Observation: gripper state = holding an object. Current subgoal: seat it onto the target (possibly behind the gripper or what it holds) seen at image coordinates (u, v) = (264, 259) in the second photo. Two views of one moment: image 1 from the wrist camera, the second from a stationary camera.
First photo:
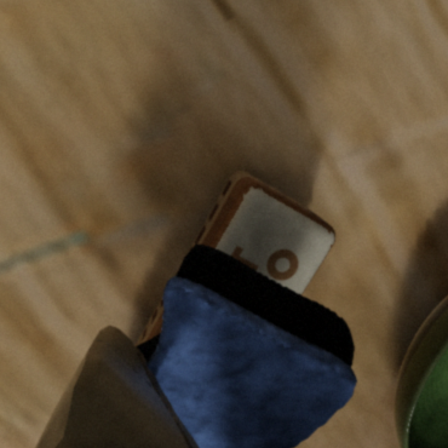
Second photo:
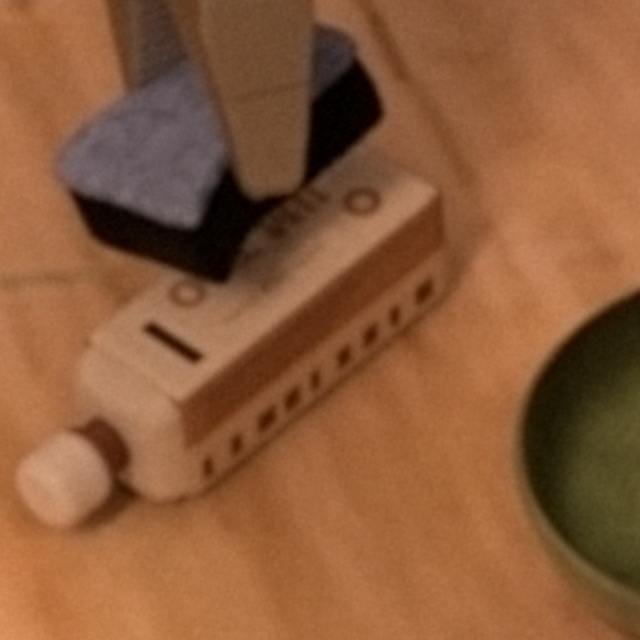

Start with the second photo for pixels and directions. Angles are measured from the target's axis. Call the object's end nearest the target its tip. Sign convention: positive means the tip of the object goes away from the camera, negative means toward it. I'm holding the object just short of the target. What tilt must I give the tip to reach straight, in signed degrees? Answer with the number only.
3

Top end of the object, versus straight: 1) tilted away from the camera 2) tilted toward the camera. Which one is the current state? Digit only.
1

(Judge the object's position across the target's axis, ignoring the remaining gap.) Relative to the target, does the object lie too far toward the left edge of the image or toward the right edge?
It lies too far toward the left edge.

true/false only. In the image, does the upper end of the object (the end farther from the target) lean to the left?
true

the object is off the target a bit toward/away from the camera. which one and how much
away, 7.6 mm

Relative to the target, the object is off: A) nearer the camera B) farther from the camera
B
